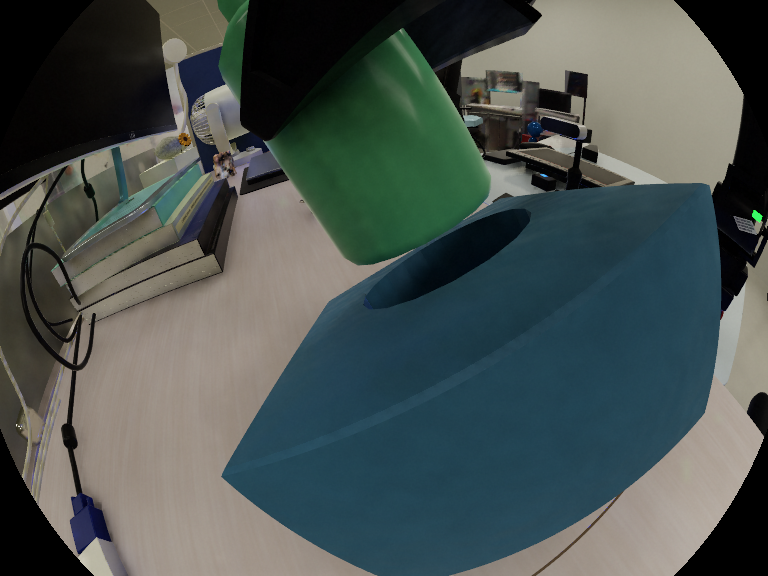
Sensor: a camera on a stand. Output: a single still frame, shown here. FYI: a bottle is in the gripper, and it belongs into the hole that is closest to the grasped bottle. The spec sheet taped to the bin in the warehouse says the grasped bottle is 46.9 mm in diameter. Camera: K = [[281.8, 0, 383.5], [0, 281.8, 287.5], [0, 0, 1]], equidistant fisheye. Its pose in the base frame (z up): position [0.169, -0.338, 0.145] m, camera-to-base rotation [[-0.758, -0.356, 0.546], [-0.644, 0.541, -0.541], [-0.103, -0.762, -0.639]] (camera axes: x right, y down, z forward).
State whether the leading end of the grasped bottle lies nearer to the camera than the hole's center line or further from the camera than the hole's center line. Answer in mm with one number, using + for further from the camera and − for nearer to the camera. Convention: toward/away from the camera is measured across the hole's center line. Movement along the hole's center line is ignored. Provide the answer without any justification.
3

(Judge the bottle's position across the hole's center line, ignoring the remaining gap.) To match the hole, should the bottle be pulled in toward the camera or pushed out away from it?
Pulled in

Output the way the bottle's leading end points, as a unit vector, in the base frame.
[-0.45, -0.13, -0.89]

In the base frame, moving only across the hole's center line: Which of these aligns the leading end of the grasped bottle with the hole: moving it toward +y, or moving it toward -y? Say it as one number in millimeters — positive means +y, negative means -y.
1

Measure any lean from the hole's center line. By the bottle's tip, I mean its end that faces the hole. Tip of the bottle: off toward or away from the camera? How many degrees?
Away, 11°

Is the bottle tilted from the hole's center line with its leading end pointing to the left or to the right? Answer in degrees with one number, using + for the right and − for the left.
-1

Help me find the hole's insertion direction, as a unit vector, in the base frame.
[-0.58, 0.00, -0.81]

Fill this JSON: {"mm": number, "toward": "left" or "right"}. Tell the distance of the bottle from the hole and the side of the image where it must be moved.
{"mm": 1, "toward": "right"}

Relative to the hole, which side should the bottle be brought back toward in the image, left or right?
Right
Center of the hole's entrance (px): (443, 253)
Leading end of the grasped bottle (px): (417, 217)
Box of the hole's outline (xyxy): [363, 208, 530, 308]
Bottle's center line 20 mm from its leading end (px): (381, 156)
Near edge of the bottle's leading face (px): (430, 242)
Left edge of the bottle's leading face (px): (348, 257)
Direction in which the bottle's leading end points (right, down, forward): [0.51, 0.77, 0.39]
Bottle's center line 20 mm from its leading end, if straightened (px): (380, 158)
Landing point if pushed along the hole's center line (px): (438, 253)
